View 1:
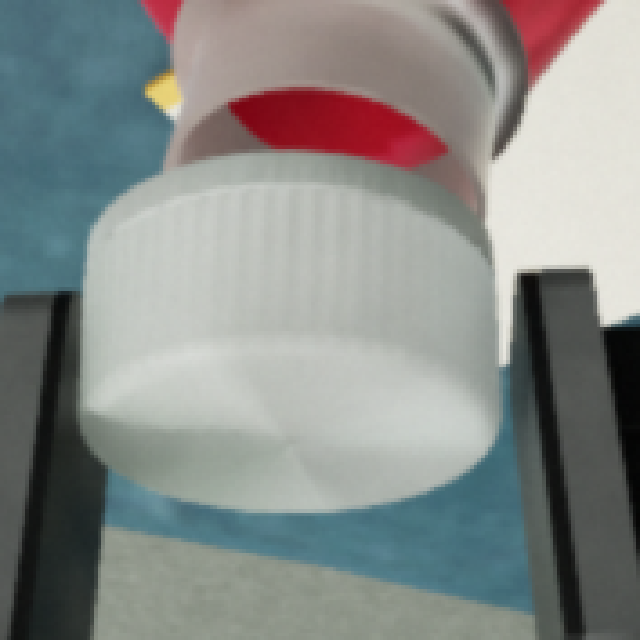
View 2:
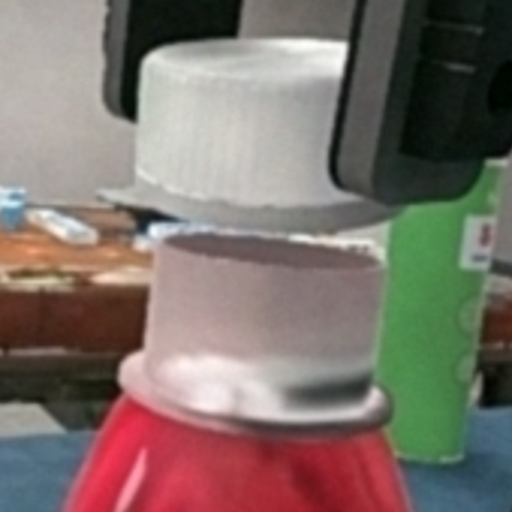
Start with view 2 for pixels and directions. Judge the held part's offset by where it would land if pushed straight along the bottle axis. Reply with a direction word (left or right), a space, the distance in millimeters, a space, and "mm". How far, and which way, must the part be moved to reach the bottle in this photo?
right 1 mm
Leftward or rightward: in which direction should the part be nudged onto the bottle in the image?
Rightward
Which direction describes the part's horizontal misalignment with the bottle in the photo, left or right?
Left
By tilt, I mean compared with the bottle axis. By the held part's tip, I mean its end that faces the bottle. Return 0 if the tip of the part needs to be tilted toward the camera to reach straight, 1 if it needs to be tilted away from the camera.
0
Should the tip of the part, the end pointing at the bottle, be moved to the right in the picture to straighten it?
No
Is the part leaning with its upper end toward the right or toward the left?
Its upper end is leaning toward the left.
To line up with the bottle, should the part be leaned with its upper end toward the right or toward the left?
Its upper end should be leaned toward the right.
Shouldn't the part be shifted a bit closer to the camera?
Yes
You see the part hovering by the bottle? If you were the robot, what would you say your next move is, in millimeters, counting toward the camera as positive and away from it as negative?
+2 mm
